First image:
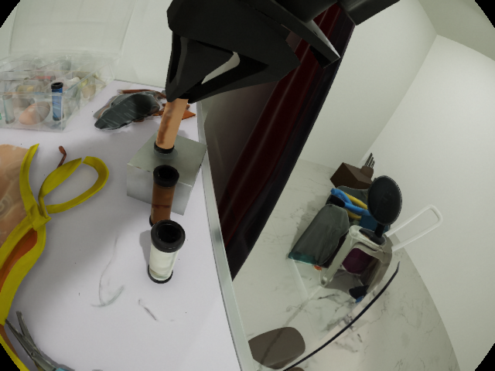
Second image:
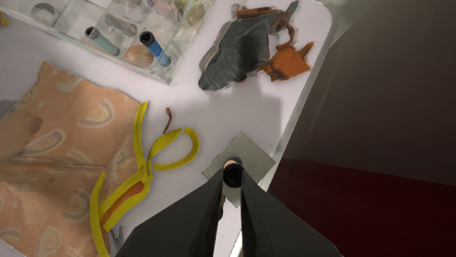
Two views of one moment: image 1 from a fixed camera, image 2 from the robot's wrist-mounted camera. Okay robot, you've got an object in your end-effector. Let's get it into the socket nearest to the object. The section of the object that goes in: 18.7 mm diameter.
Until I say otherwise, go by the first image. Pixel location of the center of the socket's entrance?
(165, 151)
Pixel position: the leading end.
(163, 148)
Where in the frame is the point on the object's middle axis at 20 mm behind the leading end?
(167, 128)
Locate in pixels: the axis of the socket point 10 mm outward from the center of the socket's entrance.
(167, 142)
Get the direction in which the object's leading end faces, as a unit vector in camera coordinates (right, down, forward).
[-0.40, 0.74, 0.54]
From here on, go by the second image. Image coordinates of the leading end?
(231, 167)
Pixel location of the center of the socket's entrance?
(234, 166)
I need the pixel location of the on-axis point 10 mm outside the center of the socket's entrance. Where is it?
(234, 166)
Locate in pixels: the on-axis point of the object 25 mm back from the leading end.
(231, 169)
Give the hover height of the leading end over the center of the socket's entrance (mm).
4.7 mm
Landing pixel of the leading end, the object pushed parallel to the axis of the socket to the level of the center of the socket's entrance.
(231, 166)
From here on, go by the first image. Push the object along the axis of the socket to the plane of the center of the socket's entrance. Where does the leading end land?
(162, 152)
